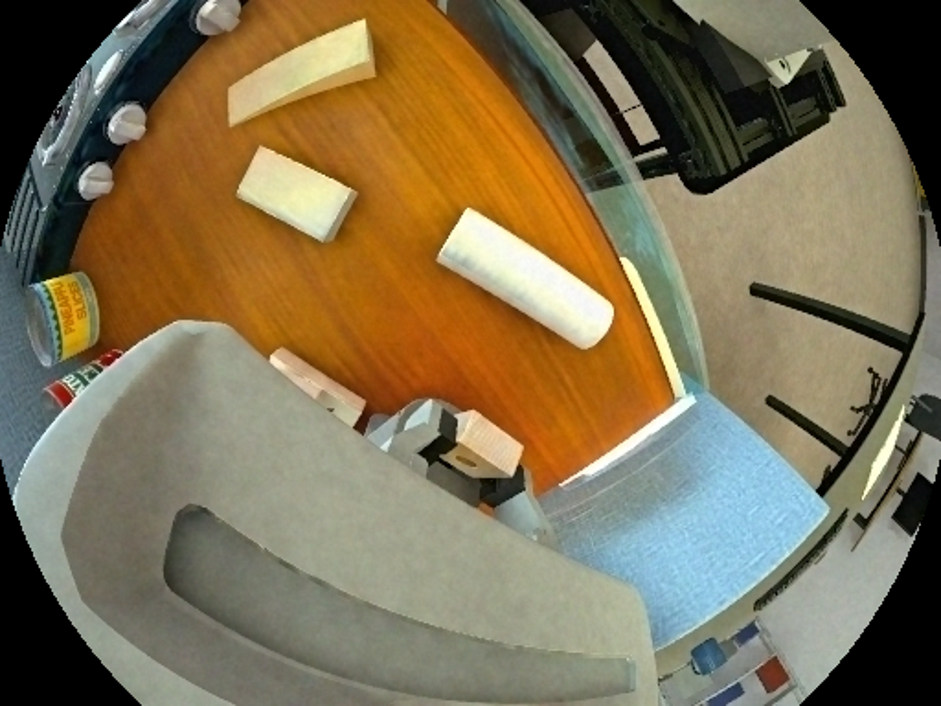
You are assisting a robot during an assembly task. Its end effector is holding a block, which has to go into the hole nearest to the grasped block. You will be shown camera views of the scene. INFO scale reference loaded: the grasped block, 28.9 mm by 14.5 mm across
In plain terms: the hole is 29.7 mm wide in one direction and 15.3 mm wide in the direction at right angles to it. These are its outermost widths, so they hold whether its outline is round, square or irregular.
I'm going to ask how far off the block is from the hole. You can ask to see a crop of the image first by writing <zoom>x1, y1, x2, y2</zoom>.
<zoom>360, 350, 550, 540</zoom>
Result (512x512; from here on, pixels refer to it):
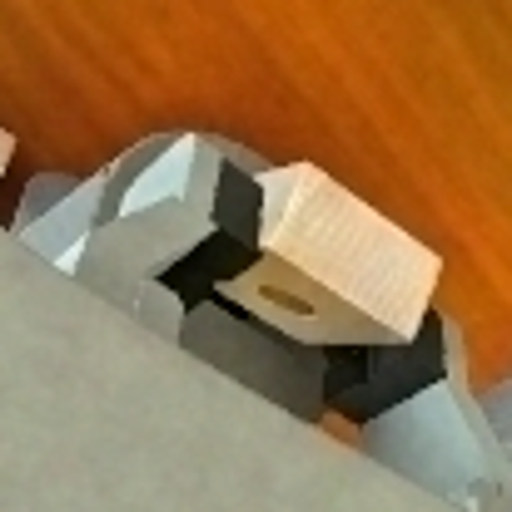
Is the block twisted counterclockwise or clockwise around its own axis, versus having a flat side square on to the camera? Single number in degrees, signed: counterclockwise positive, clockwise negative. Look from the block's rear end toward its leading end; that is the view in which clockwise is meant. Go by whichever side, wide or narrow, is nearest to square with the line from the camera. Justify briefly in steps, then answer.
Across its leading end, its midline runs from [237, 304] to [272, 231]
Square to the camera, that would run from [259, 309] to [250, 225]
So it's rolled about 36° clockwise
=> -36
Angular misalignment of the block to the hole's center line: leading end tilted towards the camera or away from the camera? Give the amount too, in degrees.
Away, 17°
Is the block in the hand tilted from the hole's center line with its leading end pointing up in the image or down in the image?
Up
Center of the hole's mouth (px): [238, 278]
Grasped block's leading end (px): [255, 267]
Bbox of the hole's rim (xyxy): [159, 200, 307, 354]
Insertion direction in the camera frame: [-0.67, 0.53, 0.53]
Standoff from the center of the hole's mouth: 6.9 mm
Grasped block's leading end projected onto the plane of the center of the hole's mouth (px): [229, 280]
